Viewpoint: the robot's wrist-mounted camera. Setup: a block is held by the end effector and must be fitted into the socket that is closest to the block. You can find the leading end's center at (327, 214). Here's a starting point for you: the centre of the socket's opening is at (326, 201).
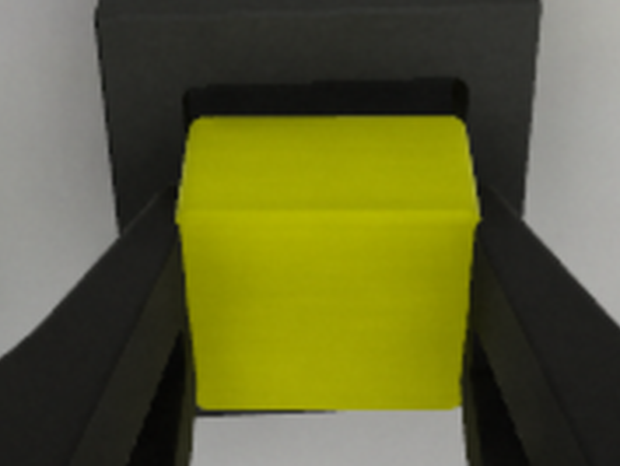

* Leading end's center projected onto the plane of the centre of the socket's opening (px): (326, 201)
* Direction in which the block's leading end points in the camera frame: [0.01, -0.56, 0.83]

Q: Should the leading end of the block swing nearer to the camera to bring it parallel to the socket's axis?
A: No
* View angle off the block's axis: 44 degrees

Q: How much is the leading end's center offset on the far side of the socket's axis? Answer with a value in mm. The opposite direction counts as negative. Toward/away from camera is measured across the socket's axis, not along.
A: 0
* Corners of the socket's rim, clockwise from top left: (181, 86), (469, 76), (456, 303), (198, 313)
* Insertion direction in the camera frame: [-0.04, -0.45, 0.89]
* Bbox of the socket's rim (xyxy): [181, 76, 469, 313]
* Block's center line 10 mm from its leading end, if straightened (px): (333, 274)
